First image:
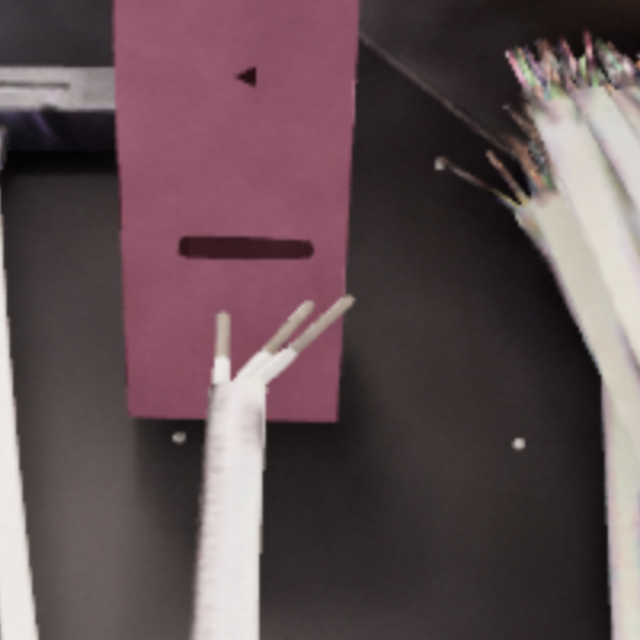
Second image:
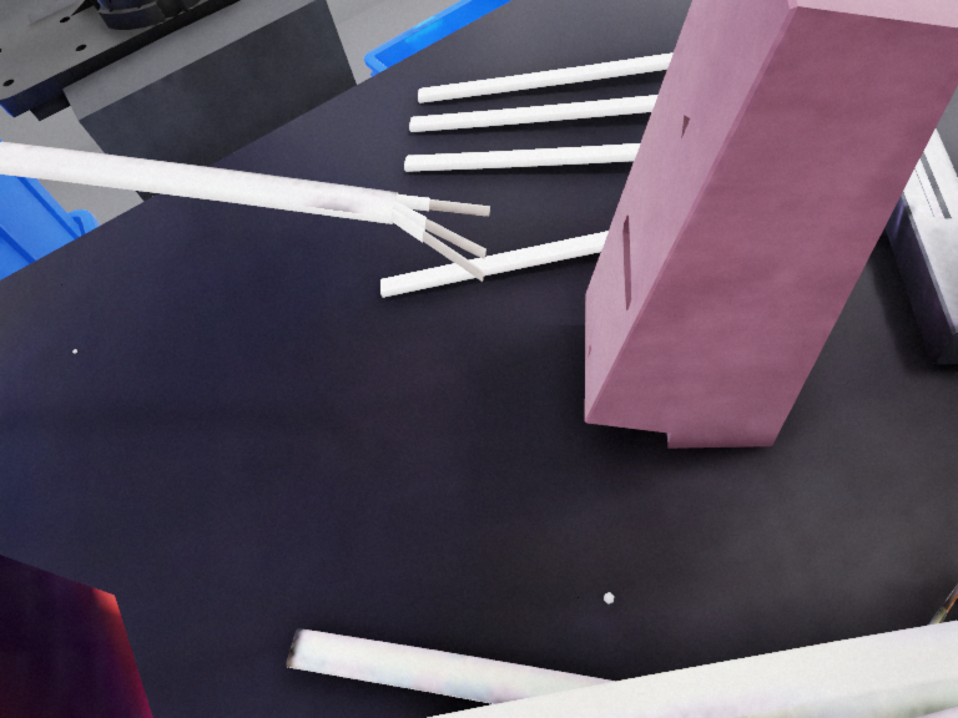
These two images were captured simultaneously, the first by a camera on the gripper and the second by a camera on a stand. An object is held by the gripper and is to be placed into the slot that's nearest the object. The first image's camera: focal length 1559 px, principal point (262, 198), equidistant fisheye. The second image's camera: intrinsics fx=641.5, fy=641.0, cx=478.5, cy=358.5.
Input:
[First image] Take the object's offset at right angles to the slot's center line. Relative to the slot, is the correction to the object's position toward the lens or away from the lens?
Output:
Away from the lens
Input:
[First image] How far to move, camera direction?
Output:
8.3 mm away from the camera.
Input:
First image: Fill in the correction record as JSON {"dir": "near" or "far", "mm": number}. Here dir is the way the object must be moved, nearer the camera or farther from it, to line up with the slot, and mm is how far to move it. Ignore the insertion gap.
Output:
{"dir": "far", "mm": 8.3}
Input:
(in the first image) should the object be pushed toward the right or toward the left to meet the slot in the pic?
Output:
toward the left
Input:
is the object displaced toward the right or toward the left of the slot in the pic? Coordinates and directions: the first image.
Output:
toward the right
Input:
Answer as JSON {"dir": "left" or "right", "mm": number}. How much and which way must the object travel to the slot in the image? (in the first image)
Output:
{"dir": "left", "mm": 7.2}
